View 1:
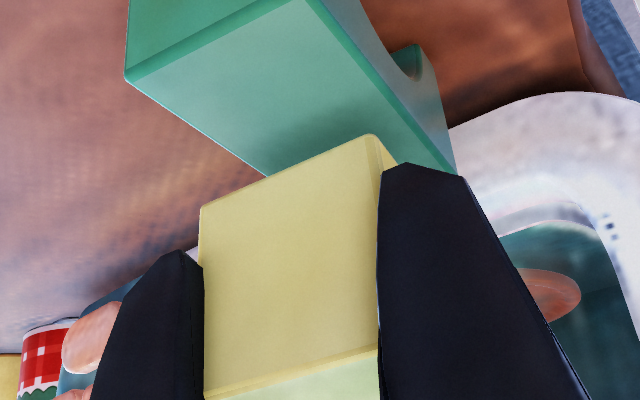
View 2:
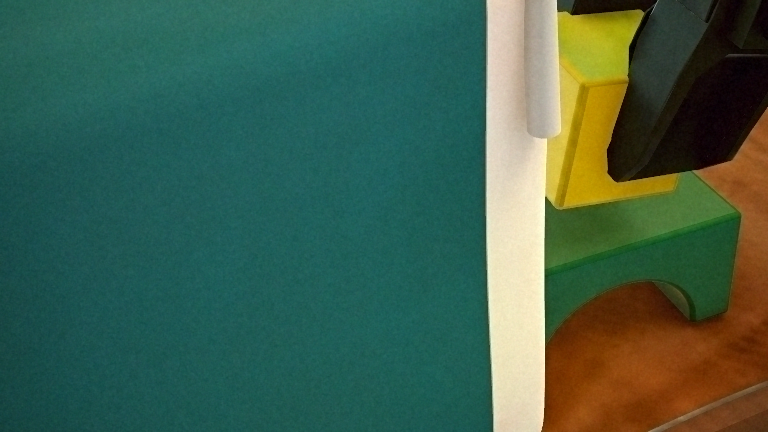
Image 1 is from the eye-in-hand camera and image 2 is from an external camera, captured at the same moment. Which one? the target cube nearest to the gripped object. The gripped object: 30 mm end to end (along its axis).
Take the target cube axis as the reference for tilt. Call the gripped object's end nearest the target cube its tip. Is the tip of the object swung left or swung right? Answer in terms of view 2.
It's swung left.
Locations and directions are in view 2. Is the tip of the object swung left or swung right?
It's swung left.
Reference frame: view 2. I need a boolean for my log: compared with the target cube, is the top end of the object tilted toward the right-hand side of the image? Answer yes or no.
yes
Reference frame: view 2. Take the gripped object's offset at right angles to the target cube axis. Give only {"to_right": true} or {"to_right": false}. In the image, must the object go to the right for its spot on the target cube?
{"to_right": true}
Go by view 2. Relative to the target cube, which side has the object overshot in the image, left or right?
Left
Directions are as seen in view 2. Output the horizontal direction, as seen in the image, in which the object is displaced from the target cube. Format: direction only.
left
